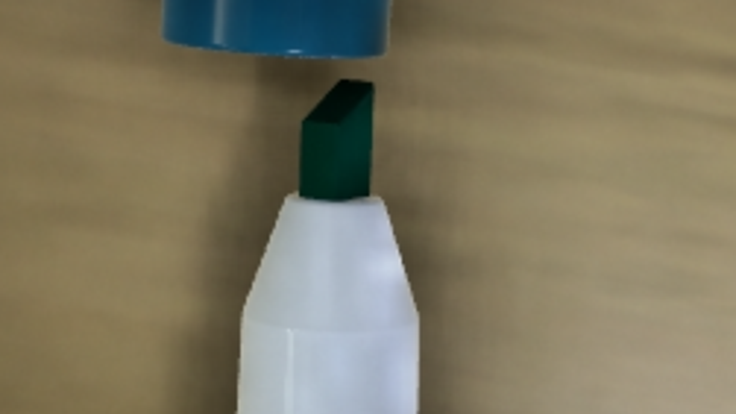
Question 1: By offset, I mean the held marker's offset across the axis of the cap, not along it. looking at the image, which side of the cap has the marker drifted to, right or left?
right
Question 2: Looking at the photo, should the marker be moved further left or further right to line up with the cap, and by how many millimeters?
Further left, 4.8 mm
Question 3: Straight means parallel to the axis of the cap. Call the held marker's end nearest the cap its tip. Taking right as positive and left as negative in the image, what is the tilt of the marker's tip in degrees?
-2°
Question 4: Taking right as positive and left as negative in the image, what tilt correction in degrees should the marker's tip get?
2°
